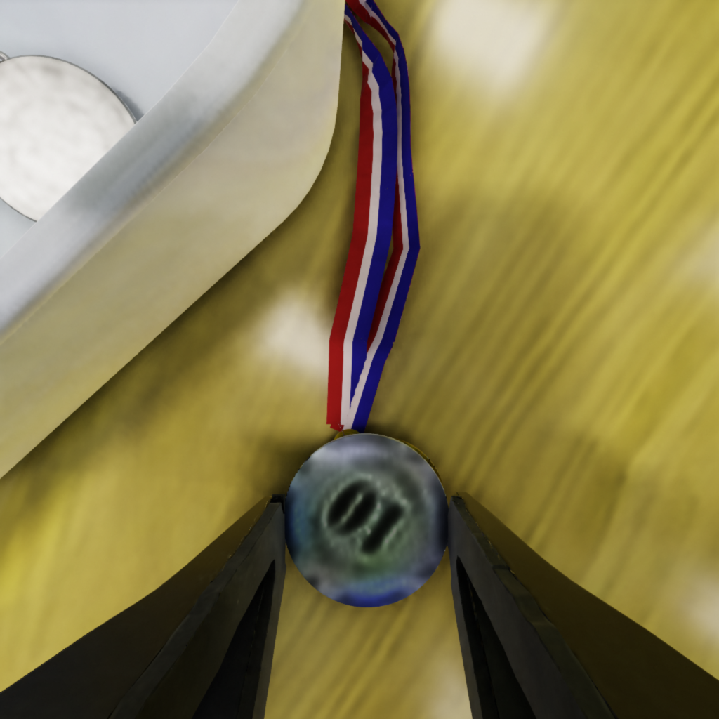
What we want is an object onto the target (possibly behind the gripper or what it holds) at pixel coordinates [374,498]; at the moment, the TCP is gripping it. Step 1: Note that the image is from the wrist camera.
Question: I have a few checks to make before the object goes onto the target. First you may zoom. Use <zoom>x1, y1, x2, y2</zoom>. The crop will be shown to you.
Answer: <zoom>250, 380, 510, 640</zoom>
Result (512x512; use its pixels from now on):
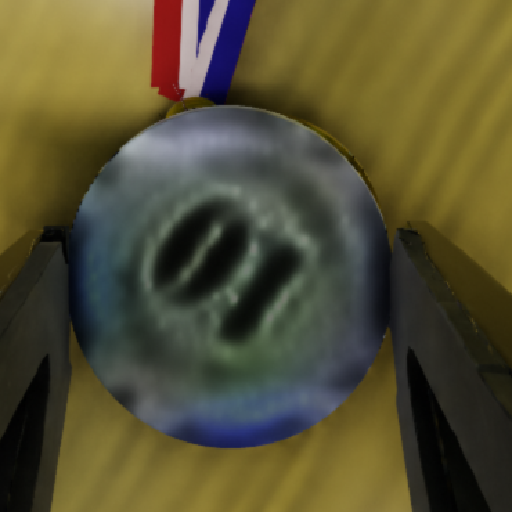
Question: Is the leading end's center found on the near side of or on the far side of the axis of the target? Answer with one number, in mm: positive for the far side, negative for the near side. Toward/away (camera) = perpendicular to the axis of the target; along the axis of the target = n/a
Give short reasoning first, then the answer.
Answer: Leading end at (228, 266), target at (245, 233)
Gap along the axis ≈ 8.7 mm
Pushed straight on, it lands at (230, 234)
Its miss has a component of 1.6 px to the far side
Scale that way ≈ 6.98 px/mm
Offset = 1.6 / 6.98 = 0.2 mm
Answer: 0.2
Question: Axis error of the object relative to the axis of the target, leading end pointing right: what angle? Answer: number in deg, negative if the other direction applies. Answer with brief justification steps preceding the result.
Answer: Leading end at (228, 266)
10 mm back along its center line: (227, 294)
If it were straight, that would be at (226, 312)
The difference has a component of 0.3 px right
At about 8.93 px/mm, that's 0.3 / 8.93 = 0.0 mm
Its tail end leans asin(0.0 / 10) = 0° that way
Answer: 0
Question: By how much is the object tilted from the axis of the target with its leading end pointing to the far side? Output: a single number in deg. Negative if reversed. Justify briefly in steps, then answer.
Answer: If it were straight, the object would be seen about 28° from end-on
It's seen about 17° from end-on
Its tail end leans 28 - 17 = 11° to the near side, so its leading end points to the far side
Answer: 11
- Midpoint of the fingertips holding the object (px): (228, 267)
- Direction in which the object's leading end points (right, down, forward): [0.03, 0.10, 0.99]
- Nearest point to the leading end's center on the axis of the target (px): (245, 265)
